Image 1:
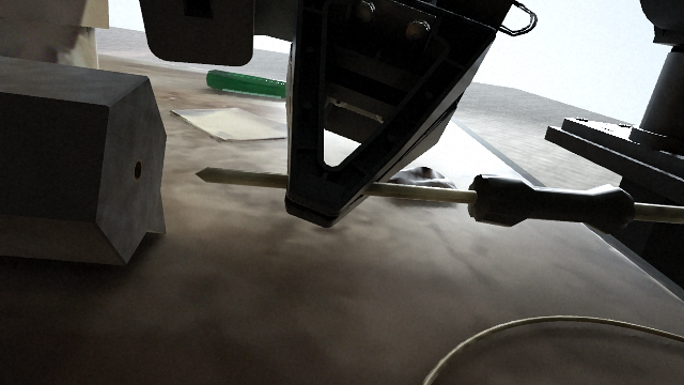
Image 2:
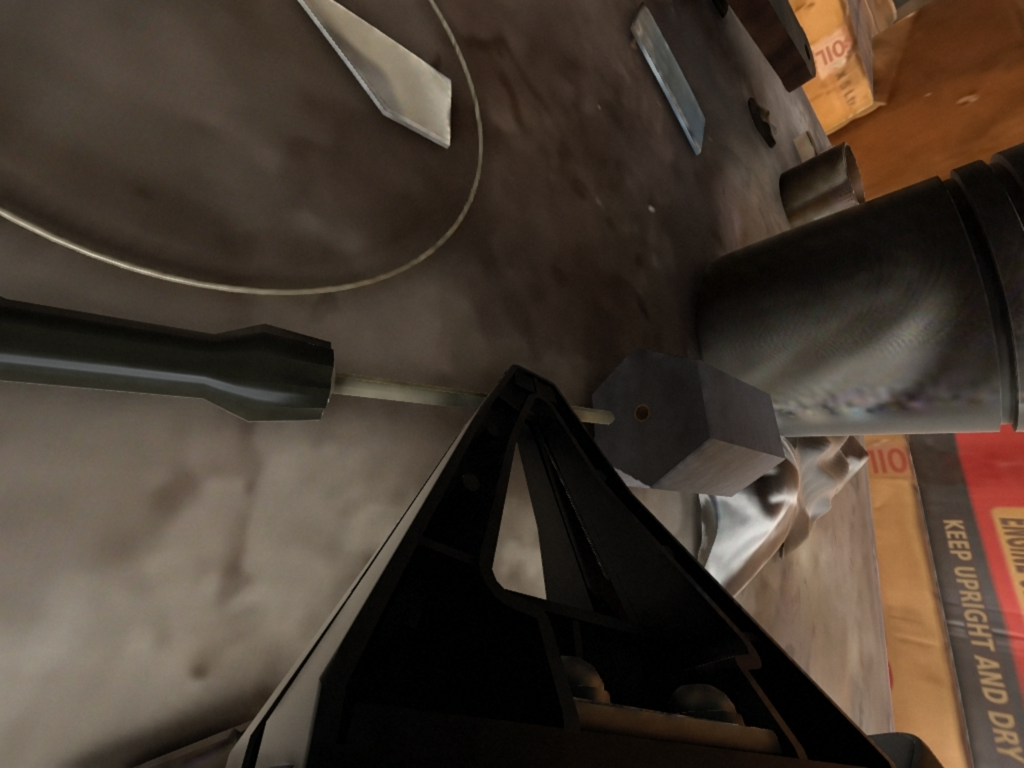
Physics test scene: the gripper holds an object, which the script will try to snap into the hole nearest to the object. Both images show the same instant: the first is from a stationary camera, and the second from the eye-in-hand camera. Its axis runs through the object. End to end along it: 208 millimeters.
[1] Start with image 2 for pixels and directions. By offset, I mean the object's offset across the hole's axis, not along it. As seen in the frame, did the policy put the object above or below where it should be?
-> Below
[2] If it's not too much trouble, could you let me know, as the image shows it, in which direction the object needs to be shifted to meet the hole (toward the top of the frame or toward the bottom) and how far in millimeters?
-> Toward the top of the frame, 3.9 mm
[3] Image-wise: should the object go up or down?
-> Up
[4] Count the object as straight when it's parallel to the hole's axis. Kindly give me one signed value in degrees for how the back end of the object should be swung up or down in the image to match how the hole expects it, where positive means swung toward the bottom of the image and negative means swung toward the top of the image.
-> -5°
